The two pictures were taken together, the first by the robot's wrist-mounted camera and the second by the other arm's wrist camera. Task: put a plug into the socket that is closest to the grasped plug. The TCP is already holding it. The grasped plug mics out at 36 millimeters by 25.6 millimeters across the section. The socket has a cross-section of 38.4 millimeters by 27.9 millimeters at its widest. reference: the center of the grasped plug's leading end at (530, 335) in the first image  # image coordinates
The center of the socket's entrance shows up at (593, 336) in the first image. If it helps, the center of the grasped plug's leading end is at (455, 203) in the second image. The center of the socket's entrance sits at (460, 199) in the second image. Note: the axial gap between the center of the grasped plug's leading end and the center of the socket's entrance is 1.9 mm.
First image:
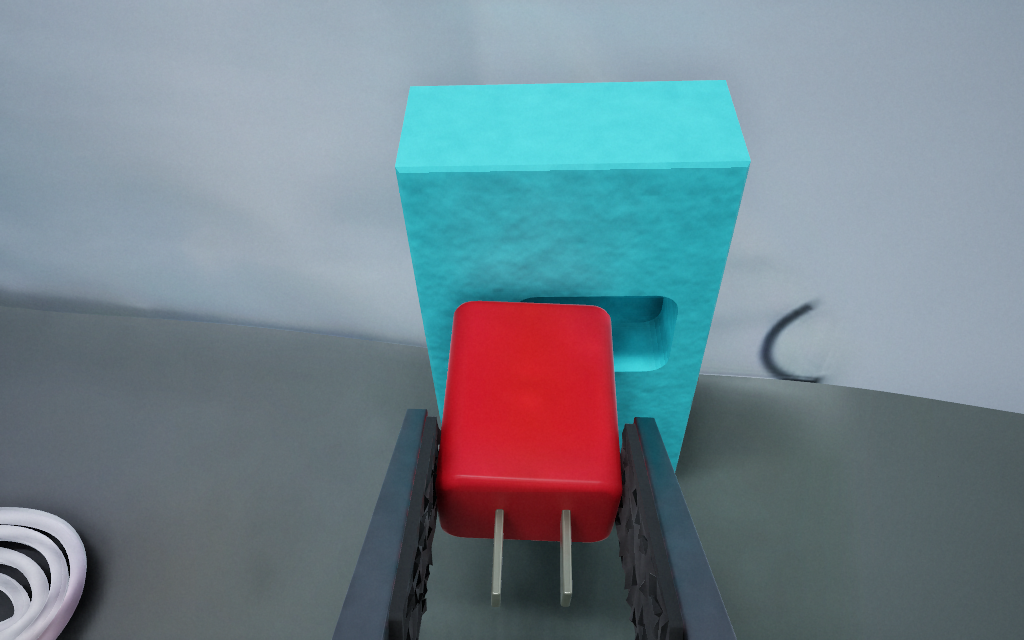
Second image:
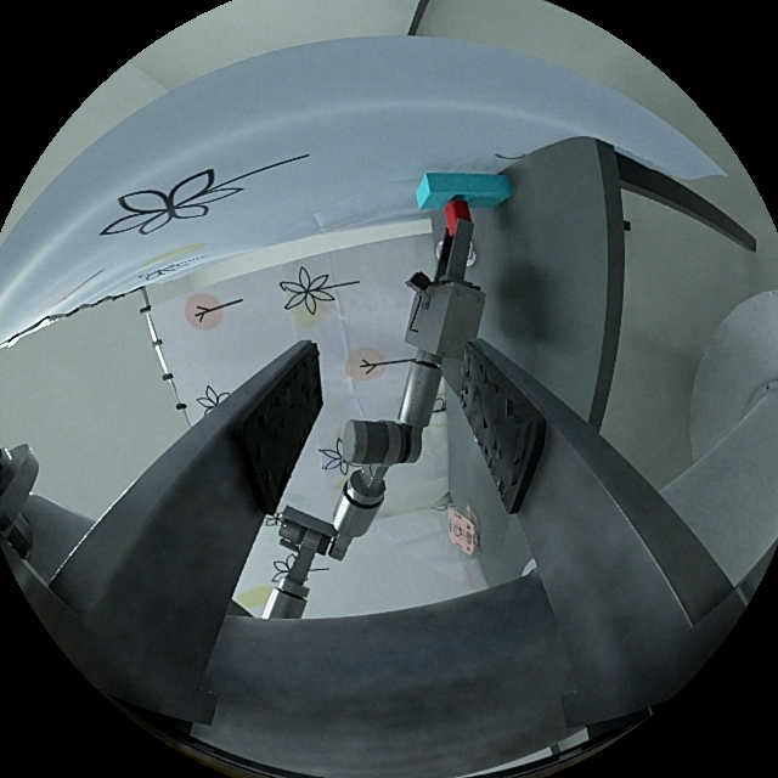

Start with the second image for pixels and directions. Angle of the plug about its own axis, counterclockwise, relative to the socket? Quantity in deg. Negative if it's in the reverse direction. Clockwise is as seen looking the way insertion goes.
-3
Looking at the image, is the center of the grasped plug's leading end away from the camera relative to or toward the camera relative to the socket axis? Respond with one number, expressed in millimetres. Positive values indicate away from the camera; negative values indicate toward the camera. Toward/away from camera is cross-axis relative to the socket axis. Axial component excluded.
12.8
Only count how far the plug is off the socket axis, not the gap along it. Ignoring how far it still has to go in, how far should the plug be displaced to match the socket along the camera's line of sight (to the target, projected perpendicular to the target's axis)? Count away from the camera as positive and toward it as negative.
-12.8 mm
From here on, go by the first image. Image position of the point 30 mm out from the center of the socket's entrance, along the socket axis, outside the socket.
(601, 442)
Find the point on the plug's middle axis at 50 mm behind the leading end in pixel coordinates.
(526, 532)
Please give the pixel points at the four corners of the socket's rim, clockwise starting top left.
(512, 297), (681, 295), (666, 371), (515, 372)
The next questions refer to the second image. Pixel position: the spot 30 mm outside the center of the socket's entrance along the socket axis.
(464, 218)
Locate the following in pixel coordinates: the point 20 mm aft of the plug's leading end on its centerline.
(458, 216)
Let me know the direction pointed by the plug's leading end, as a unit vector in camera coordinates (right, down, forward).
[-0.17, -0.94, -0.28]
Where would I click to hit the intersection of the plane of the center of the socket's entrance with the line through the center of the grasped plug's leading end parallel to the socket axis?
(455, 202)
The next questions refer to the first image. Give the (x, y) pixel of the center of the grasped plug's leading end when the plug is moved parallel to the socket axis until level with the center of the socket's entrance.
(530, 329)
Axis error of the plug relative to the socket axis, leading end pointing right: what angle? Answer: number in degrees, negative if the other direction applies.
1
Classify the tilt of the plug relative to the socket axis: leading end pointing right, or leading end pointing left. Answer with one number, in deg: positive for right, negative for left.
1
